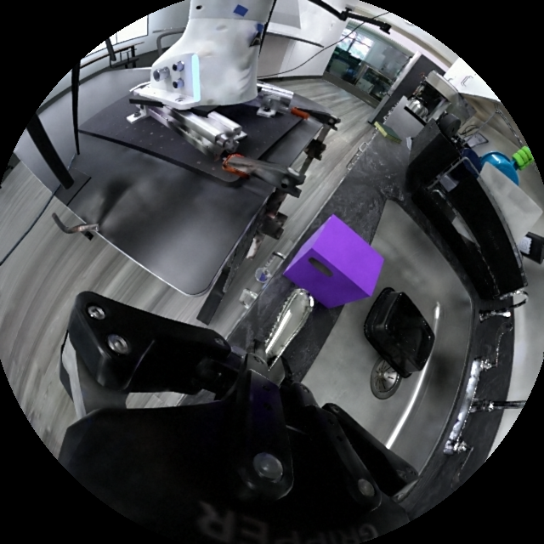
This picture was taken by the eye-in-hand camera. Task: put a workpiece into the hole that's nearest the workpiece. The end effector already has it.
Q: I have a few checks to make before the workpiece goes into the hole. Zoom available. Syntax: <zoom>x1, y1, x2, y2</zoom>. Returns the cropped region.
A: <zoom>220, 240, 350, 370</zoom>
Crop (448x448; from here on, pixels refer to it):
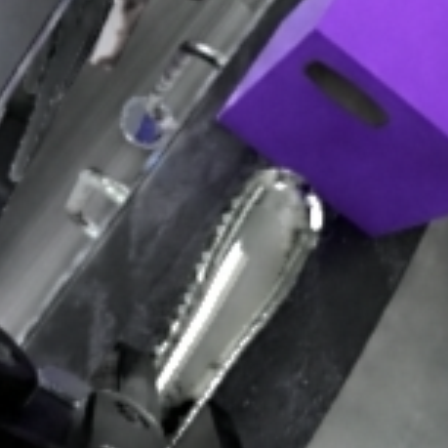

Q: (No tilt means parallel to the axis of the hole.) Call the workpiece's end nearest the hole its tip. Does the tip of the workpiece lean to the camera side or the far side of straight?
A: It leans to the far side, by 6°.

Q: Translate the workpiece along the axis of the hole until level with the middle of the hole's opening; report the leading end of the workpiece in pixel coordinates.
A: (347, 94)

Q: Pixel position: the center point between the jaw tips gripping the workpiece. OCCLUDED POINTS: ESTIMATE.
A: (145, 416)

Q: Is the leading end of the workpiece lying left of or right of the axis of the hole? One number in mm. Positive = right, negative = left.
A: 0.3

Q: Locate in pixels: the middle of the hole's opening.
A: (346, 94)

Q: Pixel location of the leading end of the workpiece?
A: (297, 180)

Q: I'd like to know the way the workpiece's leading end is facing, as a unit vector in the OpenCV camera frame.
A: [0.52, -0.70, 0.48]

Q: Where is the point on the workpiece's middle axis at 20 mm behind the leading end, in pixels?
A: (253, 255)

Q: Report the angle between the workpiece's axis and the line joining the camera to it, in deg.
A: 60

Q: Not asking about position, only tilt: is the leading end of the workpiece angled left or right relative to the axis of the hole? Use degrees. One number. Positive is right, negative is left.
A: -1

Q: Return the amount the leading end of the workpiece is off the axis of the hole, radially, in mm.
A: 0.4
